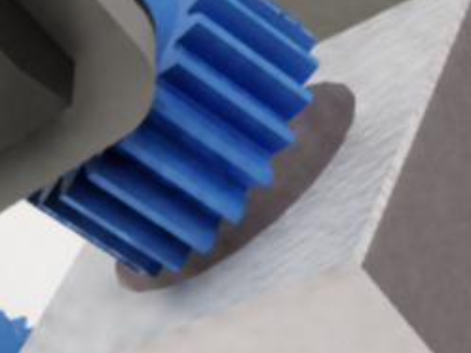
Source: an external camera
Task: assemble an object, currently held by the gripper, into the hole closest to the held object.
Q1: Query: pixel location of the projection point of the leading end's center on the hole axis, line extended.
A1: (201,145)
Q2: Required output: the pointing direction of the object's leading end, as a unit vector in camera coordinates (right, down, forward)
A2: [0.74, 0.53, 0.41]
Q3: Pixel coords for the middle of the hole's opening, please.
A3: (233,183)
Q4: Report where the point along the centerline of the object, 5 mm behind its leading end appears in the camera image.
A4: (169,112)
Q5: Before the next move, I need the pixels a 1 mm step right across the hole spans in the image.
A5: 12.9
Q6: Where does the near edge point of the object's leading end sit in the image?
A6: (261,192)
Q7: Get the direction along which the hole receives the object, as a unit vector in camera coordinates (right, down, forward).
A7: [0.58, 0.73, 0.35]
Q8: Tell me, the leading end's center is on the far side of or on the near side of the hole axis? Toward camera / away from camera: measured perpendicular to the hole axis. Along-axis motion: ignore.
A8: Near side
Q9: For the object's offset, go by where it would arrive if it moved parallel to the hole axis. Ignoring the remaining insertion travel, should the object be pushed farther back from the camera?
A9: Yes.
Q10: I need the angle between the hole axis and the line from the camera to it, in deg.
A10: 70
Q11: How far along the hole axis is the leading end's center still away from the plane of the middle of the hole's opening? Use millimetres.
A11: 4.1 mm
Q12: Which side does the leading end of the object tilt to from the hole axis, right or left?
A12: Right
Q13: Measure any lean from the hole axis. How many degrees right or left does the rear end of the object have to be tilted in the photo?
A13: 15° right.
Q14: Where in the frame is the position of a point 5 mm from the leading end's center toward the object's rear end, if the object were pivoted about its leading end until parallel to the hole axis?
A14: (180,99)
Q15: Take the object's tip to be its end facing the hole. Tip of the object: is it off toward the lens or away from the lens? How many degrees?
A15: Away from the lens, 3°
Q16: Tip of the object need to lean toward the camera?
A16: Yes
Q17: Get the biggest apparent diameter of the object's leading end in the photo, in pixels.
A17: 295
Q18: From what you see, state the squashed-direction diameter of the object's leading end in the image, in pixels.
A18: 109
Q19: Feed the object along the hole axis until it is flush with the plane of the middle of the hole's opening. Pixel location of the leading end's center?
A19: (253,187)
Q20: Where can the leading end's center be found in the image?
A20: (220,148)
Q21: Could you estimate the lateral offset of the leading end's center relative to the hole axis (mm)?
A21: 3.7
